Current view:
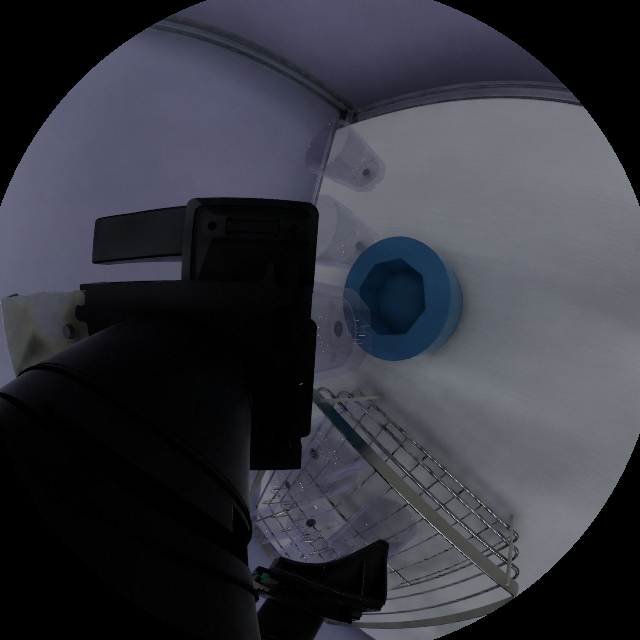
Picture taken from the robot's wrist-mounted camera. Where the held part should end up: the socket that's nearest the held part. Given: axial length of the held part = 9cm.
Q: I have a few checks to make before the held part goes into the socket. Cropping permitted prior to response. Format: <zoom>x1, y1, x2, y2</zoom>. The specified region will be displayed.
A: <zoom>280, 210, 490, 420</zoom>
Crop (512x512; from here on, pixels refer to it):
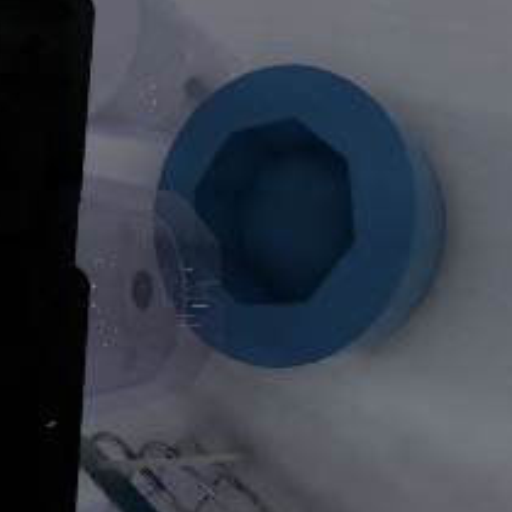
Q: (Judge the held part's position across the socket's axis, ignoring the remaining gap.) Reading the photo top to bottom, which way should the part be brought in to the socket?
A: Toward the top
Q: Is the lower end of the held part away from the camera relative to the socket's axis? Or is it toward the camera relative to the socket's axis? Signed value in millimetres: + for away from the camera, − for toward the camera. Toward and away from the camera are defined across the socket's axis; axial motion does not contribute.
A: 0.8
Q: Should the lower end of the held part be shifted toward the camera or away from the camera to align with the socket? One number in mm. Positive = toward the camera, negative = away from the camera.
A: 0.8
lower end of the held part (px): [161, 294]
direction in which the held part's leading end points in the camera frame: [0.89, 0.00, 0.46]
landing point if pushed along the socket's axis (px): [256, 295]
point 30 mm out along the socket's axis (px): [225, 202]
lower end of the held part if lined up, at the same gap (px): [174, 190]
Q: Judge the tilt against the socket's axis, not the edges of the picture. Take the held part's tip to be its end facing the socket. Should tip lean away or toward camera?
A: away
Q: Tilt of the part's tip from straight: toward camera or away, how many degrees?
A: Toward, 15°
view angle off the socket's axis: 31°
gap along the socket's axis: 58.7 mm
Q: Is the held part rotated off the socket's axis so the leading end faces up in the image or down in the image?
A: up
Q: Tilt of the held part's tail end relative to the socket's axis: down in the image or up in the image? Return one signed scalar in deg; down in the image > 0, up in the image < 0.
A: 4
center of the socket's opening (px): [267, 212]
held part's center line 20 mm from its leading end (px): [106, 295]
